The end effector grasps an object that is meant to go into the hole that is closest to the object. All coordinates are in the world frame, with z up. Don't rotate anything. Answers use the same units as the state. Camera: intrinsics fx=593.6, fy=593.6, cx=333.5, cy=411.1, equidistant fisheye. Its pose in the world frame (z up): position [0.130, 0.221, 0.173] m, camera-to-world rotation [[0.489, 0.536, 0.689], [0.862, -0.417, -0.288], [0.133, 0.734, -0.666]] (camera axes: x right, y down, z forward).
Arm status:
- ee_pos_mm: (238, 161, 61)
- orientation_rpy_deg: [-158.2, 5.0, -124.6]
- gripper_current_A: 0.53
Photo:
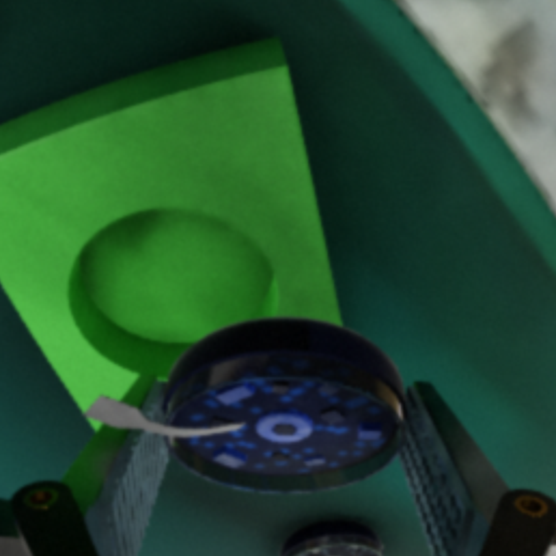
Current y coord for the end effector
161 mm
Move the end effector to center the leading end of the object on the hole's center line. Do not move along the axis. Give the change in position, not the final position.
(-23, -25, 0)
